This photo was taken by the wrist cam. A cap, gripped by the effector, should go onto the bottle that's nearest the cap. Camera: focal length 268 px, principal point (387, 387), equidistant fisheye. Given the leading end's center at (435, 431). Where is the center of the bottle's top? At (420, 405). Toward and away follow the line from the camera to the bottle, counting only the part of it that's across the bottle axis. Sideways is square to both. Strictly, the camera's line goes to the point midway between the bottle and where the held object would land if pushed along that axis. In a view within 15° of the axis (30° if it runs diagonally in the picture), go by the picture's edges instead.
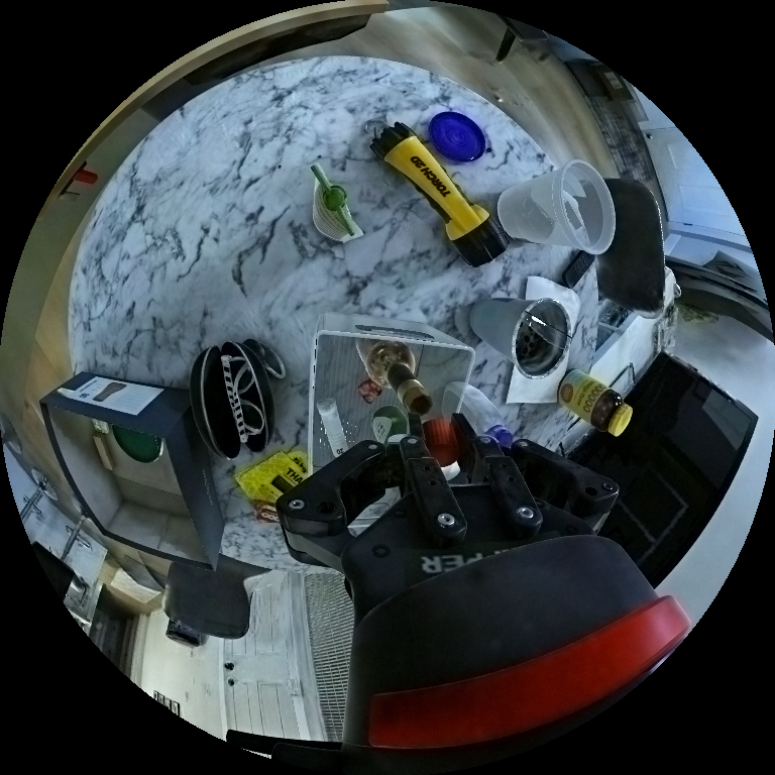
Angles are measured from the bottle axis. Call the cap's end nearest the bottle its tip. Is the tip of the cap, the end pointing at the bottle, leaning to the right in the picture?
Yes

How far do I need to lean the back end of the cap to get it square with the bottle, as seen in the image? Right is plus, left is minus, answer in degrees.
17°

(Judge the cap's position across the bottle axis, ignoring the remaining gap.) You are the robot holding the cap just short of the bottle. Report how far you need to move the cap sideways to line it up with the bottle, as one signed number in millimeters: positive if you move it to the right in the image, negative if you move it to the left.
+1.6 mm

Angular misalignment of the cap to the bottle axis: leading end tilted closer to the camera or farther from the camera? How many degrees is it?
closer, 3 degrees

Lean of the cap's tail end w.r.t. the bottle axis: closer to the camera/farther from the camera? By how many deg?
farther, 3 degrees

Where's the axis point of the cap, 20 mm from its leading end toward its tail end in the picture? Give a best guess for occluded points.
(440, 457)

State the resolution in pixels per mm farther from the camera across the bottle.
1.1

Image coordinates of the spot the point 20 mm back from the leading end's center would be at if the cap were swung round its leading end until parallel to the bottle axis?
(448, 451)

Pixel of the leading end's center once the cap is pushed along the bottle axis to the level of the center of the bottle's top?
(418, 406)

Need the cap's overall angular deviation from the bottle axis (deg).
18 degrees
